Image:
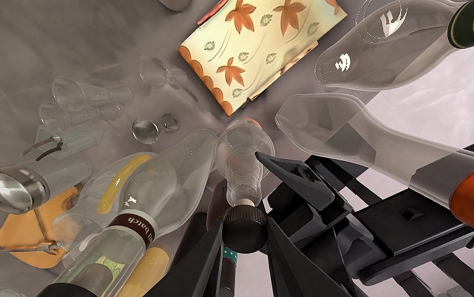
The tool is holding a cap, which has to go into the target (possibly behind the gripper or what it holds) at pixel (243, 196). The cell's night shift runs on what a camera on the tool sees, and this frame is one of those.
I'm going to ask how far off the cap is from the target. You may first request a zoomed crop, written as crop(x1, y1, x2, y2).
crop(200, 160, 300, 260)
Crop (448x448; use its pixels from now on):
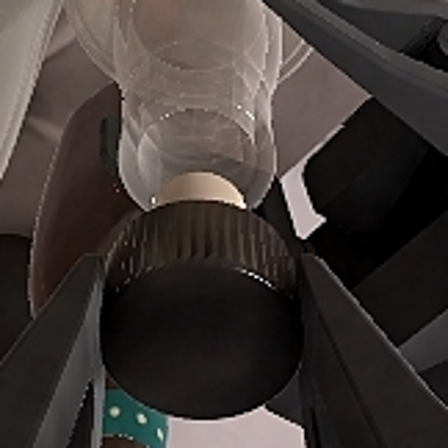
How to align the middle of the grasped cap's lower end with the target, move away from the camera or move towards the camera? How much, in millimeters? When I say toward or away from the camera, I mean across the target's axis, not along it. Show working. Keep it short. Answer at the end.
Leading end at (198, 207), target at (196, 164)
Gap along the axis ≈ 14.7 mm
Pushed straight in, it lands at (198, 154)
Its miss has a component of 9.5 px towards the camera
Scale that way ≈ 4.56 px/mm
Offset = 9.5 / 4.56 = 2.1 mm
Answer: 2.1 mm away
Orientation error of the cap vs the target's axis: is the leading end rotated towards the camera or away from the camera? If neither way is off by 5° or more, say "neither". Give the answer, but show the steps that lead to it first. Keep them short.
If it were straight, the cap would be seen about 38° from end-on
It's seen about 39° from end-on
Its rear end leans 39 - 38 = 1° away from the camera, so its leading end points towards the camera
Answer: neither
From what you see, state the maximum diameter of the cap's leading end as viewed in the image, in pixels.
91
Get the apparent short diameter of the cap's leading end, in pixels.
75
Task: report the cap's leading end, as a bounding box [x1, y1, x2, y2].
[153, 168, 244, 243]
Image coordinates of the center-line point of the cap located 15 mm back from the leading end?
(199, 275)
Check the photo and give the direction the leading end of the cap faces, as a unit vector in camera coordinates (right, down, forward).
[0.03, -0.33, 0.94]
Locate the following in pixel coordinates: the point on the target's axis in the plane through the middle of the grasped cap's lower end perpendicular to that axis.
(196, 217)
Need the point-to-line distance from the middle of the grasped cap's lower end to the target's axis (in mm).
2.1
